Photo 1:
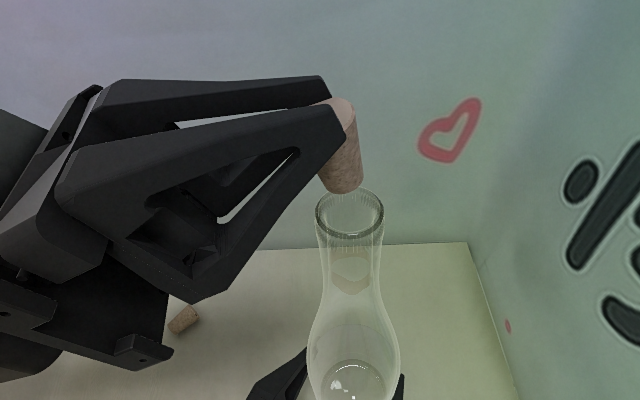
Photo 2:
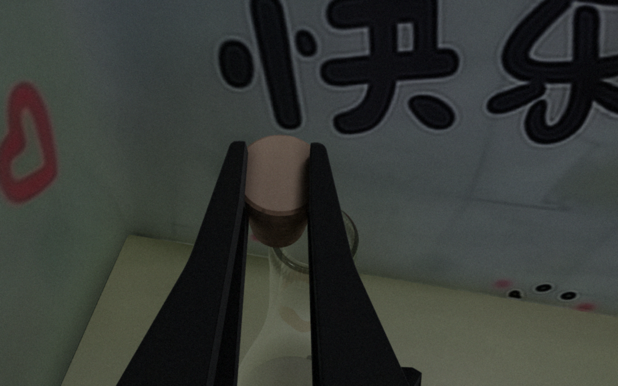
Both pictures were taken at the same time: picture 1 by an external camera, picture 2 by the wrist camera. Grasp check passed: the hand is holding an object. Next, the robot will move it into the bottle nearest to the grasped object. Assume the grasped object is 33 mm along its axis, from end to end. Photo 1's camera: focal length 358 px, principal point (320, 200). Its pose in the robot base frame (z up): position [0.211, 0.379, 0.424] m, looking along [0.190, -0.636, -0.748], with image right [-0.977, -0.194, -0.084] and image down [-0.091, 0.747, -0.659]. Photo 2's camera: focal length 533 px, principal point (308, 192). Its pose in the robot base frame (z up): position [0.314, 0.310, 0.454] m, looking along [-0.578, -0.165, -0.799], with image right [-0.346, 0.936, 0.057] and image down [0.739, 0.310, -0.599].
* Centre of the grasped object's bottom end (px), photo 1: (343, 179)
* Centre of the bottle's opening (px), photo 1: (349, 208)
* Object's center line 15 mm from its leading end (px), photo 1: (334, 154)
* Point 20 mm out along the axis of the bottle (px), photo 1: (348, 173)
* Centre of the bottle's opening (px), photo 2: (315, 233)
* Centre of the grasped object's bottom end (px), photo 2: (277, 222)
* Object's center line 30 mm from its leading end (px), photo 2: (280, 178)
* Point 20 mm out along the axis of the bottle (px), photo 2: (320, 195)
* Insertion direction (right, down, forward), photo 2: [-0.06, 0.60, 0.80]
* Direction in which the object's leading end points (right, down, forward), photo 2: [-0.07, 0.43, 0.90]
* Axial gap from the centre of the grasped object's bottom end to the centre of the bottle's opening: 5.0 mm
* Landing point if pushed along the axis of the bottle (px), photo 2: (277, 231)
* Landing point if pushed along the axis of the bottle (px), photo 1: (344, 187)
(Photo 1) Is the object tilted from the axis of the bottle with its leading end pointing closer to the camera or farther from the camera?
Farther
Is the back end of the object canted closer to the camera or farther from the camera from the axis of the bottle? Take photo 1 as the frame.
Closer
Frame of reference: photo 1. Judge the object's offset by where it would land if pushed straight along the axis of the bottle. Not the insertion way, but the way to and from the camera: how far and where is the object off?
11.6 mm too far from the camera
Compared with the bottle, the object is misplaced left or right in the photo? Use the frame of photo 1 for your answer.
Left
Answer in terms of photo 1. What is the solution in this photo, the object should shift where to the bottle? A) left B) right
B
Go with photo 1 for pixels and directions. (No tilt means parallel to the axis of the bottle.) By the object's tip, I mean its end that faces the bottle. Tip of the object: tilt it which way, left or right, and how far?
11° to the left
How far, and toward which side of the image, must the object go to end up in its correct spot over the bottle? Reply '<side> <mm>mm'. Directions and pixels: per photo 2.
right 11.8mm
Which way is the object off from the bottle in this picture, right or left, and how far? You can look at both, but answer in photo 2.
Left, 11.8 mm
